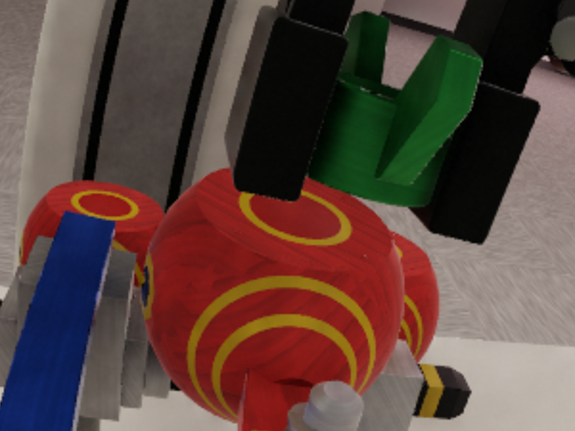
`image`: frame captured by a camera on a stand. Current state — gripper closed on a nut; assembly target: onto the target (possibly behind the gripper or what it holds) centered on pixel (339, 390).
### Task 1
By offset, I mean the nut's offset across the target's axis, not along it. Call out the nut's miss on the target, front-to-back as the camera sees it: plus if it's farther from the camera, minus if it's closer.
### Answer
+6.4 mm

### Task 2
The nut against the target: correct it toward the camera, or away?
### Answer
toward the camera

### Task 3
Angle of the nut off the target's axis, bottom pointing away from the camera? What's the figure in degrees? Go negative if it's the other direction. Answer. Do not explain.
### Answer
-8

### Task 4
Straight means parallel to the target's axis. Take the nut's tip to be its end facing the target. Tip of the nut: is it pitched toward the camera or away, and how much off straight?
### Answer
Toward, 8°

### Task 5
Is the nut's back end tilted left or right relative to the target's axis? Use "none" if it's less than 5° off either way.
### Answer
none

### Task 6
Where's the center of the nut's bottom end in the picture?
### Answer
(357, 181)

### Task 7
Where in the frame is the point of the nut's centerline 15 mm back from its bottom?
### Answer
(399, 57)

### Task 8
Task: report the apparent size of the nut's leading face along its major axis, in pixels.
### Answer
152 px

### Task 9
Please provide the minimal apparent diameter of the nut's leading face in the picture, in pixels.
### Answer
32 px

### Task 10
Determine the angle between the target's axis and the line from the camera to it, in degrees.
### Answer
55°

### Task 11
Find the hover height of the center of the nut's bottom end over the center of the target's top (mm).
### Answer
24.5 mm

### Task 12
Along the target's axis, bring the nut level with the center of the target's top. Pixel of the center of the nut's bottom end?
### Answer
(310, 353)
